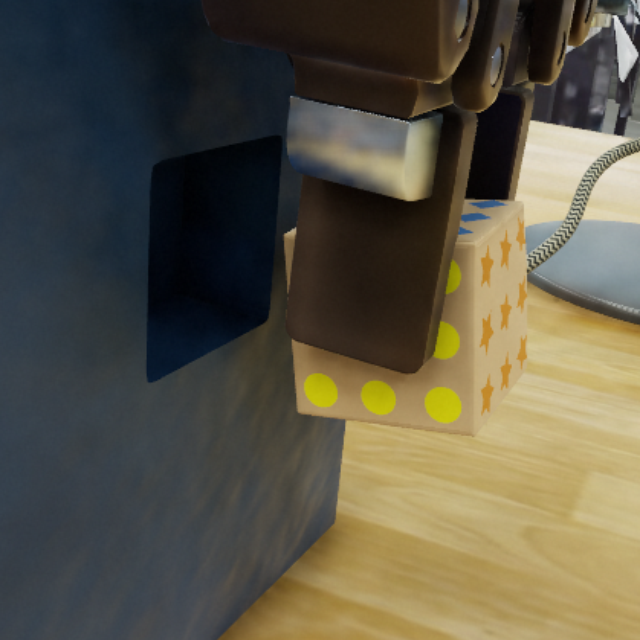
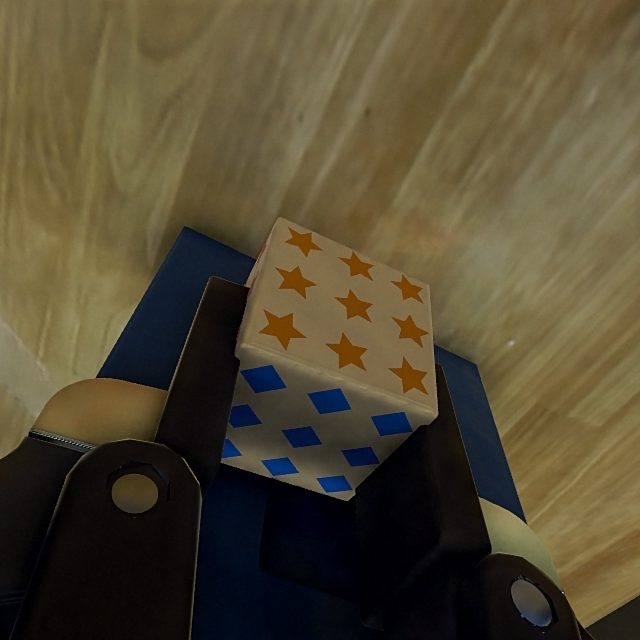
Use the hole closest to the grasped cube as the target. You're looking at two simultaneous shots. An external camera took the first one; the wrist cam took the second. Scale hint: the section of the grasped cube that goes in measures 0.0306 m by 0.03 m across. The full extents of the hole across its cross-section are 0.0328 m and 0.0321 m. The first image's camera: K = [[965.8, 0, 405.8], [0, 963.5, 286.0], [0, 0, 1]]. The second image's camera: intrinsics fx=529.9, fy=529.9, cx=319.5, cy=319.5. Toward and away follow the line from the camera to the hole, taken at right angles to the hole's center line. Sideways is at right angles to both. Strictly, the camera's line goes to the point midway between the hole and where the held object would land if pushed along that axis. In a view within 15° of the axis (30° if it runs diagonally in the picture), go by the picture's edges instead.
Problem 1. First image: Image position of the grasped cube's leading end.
(327, 297)
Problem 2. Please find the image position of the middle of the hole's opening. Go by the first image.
(218, 252)
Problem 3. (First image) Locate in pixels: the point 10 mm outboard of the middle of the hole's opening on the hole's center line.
(275, 267)
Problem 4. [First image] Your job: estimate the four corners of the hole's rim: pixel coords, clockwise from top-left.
(151, 162), (283, 133), (269, 320), (144, 387)
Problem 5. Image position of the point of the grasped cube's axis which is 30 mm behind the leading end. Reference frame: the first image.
(500, 312)
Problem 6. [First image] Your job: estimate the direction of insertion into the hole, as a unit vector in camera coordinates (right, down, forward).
[-0.91, -0.24, 0.35]
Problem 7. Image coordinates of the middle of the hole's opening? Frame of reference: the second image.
(345, 515)
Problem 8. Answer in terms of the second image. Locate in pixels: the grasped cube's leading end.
(280, 410)
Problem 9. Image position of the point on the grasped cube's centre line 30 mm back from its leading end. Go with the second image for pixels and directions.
(353, 309)
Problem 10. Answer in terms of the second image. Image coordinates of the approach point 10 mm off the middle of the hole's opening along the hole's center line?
(373, 486)
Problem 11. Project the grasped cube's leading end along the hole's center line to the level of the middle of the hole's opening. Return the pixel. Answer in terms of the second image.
(261, 438)
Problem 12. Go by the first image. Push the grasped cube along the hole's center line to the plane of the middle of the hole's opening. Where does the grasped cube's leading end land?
(280, 285)
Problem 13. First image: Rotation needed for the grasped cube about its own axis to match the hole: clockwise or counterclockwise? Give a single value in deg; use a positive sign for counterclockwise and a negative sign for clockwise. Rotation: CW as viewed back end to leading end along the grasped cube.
-1
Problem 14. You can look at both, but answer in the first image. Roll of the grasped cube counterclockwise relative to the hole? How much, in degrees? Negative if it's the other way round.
1
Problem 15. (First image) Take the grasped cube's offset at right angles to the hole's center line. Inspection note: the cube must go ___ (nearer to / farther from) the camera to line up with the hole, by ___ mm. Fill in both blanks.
Nearer to, 21.9 mm
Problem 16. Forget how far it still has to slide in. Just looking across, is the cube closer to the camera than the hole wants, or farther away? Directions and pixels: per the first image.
farther away
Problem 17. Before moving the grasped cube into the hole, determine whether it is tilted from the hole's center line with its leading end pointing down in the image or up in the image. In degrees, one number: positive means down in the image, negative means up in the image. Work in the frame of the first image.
9
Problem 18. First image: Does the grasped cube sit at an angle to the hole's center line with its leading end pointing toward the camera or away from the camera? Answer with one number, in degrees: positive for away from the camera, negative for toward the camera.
1
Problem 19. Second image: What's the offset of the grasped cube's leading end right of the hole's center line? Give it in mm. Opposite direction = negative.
-22.0
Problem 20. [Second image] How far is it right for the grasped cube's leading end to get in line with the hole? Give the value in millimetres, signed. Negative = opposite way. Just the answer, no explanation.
22.0
